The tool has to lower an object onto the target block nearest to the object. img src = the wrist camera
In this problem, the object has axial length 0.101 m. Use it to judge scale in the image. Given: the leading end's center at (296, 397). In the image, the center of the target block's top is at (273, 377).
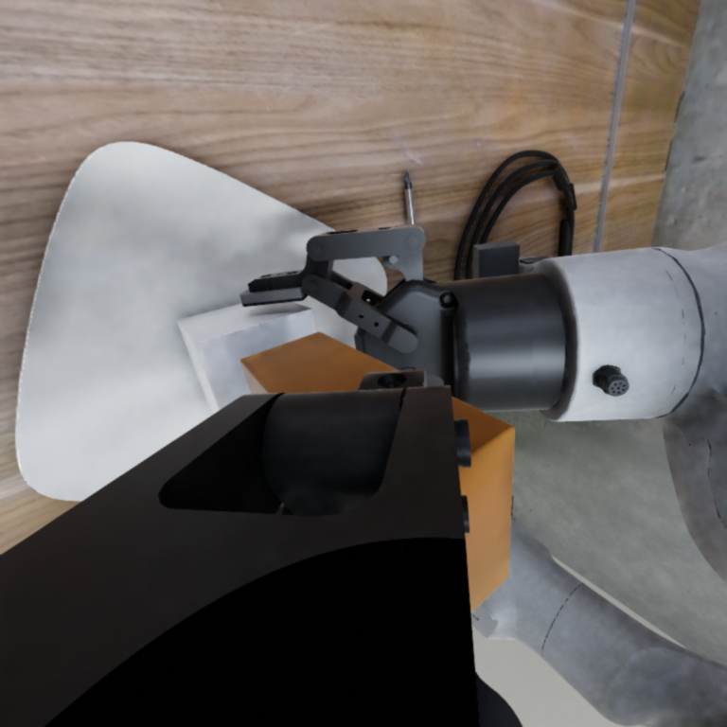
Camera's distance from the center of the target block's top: 20.2 cm
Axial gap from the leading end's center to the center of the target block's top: 41.6 mm
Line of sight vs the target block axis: 28°
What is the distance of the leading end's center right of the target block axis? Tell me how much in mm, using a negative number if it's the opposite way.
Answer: -4.4
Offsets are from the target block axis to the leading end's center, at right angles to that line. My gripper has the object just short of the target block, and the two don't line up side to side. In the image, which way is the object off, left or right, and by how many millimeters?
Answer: Left, 4.4 mm
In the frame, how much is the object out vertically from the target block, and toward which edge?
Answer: 4.7 mm, toward the top edge
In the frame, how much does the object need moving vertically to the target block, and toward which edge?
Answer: 4.7 mm, toward the bottom edge
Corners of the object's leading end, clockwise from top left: (238, 359), (319, 330), (341, 426), (273, 460)
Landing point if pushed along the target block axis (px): (265, 371)
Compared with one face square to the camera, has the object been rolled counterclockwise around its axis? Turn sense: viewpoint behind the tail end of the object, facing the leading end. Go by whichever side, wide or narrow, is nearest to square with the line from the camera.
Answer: No
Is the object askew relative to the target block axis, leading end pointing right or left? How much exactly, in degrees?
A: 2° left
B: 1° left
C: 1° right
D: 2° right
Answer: D
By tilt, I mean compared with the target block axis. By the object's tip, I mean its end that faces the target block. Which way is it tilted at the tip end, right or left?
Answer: right
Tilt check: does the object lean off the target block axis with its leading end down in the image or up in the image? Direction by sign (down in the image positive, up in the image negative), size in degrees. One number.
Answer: 0
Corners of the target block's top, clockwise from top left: (194, 343), (313, 307), (332, 402), (233, 448)
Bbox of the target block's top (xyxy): [194, 307, 332, 448]
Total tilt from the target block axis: 2°
